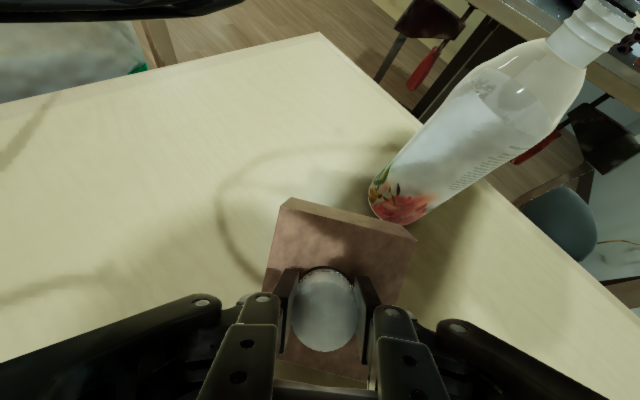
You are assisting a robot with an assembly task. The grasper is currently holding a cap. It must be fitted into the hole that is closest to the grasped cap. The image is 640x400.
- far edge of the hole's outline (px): (321,321)
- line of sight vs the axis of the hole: 31°
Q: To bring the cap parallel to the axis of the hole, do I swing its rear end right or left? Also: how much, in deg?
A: left, 1°
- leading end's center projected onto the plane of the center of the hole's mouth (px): (324,294)
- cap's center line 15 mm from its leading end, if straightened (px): (323,318)
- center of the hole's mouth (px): (323,294)
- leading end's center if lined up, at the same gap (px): (323,300)
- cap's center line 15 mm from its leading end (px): (324,309)
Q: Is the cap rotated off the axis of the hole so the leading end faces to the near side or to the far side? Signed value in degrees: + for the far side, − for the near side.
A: 17
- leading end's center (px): (324,300)
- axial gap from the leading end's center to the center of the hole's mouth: 5.6 mm
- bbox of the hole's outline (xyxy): [294, 265, 354, 321]
